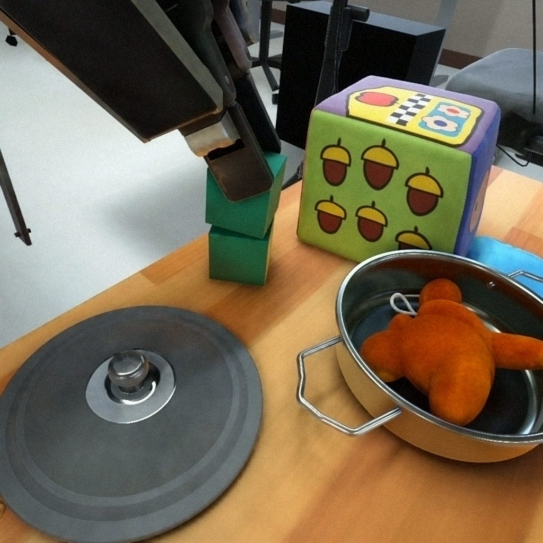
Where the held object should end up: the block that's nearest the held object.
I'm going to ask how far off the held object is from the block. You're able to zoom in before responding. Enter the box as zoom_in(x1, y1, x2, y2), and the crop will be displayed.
zoom_in(180, 160, 330, 310)
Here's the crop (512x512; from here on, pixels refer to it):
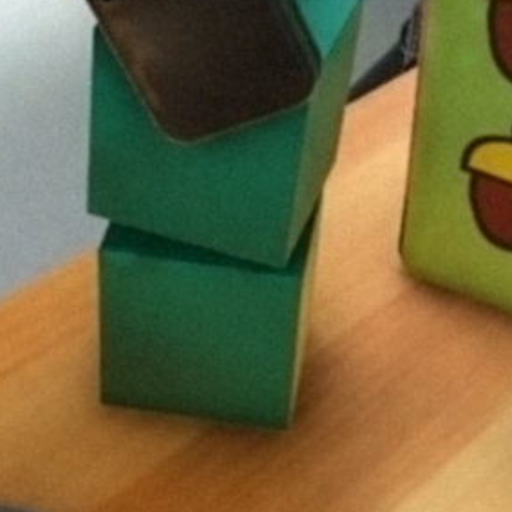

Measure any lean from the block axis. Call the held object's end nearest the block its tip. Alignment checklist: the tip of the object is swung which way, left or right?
left

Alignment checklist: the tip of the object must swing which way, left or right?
right

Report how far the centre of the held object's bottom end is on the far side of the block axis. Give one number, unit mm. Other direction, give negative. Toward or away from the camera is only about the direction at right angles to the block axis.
+0.5

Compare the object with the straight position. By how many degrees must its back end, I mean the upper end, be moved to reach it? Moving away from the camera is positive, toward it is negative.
+2°

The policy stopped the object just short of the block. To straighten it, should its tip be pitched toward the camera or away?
Its tip should be pitched toward the camera.

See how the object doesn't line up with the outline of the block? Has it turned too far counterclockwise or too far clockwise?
clockwise
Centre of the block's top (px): [217, 207]
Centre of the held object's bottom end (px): [216, 186]
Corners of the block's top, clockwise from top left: [139, 142], [327, 167], [304, 279], [95, 250]
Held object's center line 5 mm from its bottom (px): [219, 158]
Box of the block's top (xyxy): [95, 142, 327, 279]
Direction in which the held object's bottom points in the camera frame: [-0.14, 0.73, 0.67]
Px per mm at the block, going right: 6.8
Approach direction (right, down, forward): [-0.08, 0.76, 0.65]
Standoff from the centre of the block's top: 3.2 mm
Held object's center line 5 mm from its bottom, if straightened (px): [217, 157]
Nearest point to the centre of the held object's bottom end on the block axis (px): [218, 188]
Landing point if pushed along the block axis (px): [215, 205]
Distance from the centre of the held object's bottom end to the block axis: 0.6 mm
